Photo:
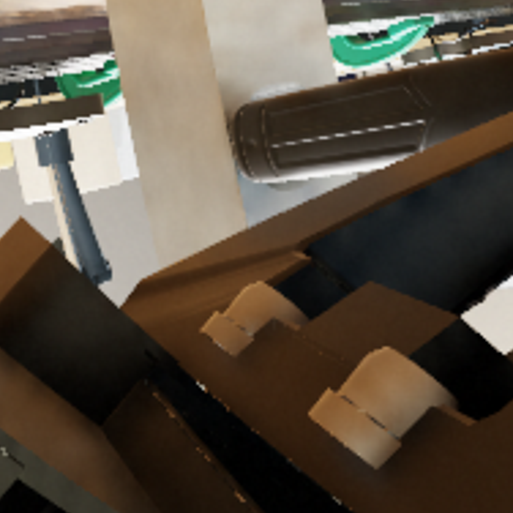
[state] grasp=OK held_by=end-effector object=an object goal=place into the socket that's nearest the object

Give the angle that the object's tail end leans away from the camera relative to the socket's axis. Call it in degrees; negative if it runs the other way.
1
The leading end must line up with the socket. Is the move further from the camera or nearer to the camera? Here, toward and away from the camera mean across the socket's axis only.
further
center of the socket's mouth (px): (287, 136)
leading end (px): (250, 143)
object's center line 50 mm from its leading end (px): (421, 113)
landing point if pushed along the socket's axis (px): (250, 143)
